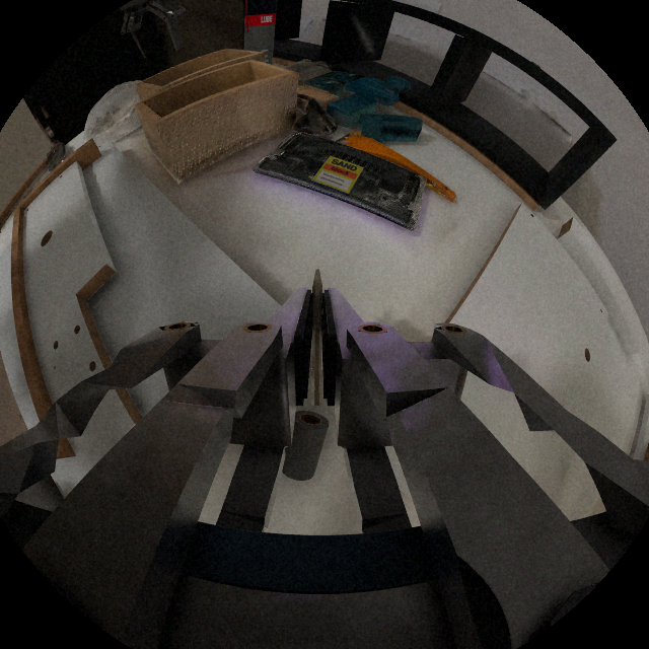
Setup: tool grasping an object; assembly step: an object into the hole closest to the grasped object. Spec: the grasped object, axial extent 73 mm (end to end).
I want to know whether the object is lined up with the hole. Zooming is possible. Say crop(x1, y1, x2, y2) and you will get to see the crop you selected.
crop(240, 340, 350, 450)
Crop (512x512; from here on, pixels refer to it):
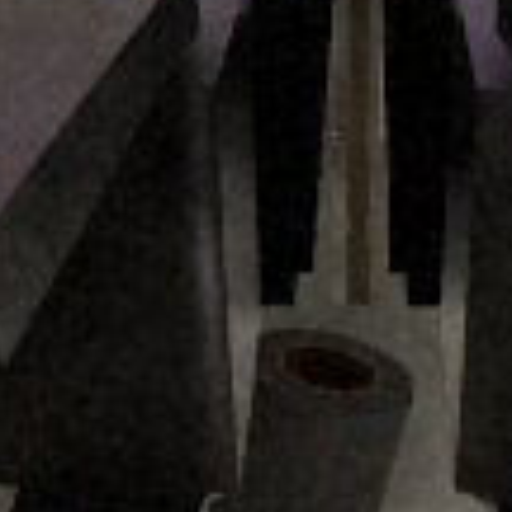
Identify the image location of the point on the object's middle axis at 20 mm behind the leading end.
(358, 138)
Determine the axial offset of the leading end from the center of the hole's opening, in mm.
11
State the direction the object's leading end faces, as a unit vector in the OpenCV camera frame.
[-0.01, 0.99, 0.11]
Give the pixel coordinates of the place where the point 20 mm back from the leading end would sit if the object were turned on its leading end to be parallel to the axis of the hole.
(397, 142)
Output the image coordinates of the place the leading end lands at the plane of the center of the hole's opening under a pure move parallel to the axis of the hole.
(337, 372)
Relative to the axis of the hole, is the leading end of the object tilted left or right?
right
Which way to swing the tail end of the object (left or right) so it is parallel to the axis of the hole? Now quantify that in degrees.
12.9° right
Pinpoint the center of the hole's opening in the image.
(328, 368)
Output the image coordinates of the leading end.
(357, 296)
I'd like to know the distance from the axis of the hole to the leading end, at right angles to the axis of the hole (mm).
1
